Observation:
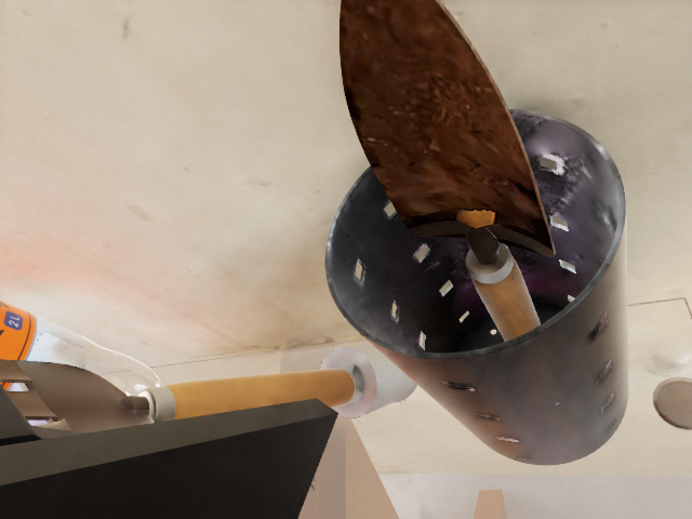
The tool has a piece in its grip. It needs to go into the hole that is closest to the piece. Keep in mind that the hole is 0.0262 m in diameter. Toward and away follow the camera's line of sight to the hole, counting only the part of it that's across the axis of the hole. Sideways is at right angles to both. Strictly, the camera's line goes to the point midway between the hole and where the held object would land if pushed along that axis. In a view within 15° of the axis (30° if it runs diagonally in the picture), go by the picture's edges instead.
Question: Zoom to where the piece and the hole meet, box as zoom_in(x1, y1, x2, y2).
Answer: zoom_in(240, 300, 410, 470)
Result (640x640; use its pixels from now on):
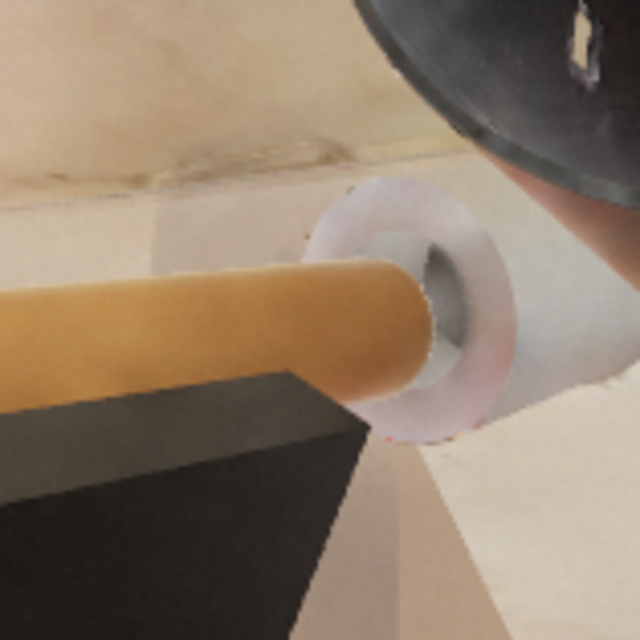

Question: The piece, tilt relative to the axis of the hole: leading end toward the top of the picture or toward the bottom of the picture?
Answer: Down

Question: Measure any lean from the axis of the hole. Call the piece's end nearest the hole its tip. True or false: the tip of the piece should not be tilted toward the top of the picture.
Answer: False

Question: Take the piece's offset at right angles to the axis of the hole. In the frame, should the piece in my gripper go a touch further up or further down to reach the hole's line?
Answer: up

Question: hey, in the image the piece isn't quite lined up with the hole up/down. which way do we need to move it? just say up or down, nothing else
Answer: up

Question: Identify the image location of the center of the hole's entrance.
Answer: [402, 309]

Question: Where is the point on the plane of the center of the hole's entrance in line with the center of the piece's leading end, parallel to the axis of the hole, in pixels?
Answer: [404, 321]
